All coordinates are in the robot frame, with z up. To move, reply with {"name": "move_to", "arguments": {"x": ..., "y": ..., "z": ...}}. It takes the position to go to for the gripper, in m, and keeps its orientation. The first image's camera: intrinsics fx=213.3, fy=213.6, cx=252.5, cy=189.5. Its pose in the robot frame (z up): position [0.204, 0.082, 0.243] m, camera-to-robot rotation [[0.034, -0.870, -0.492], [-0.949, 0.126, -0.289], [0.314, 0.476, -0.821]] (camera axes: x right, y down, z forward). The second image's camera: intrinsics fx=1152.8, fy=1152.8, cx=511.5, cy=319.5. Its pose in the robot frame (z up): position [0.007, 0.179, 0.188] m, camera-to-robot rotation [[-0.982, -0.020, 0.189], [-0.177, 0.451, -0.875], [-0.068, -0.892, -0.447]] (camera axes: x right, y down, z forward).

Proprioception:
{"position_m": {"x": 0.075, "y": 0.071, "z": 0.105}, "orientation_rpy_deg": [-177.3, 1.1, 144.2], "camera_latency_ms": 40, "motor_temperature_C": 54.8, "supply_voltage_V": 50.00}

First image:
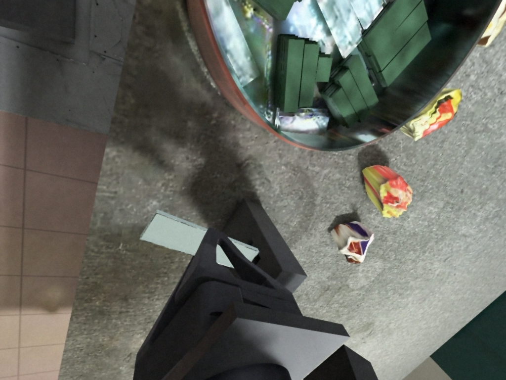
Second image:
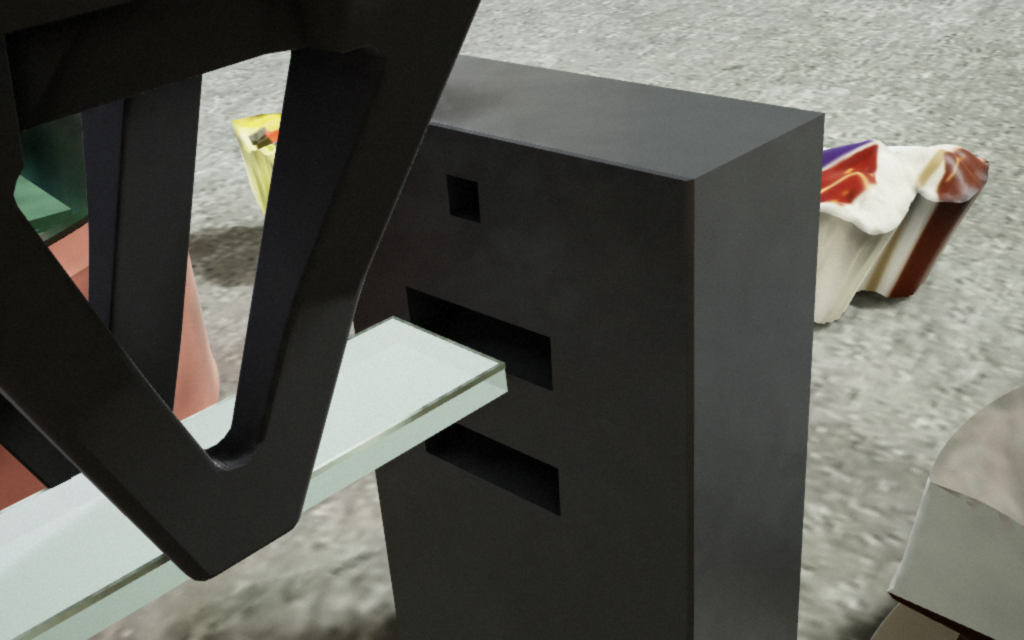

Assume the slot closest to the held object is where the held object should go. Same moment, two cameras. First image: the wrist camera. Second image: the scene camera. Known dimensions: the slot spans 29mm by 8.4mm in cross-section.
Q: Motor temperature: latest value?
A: 54.8 C
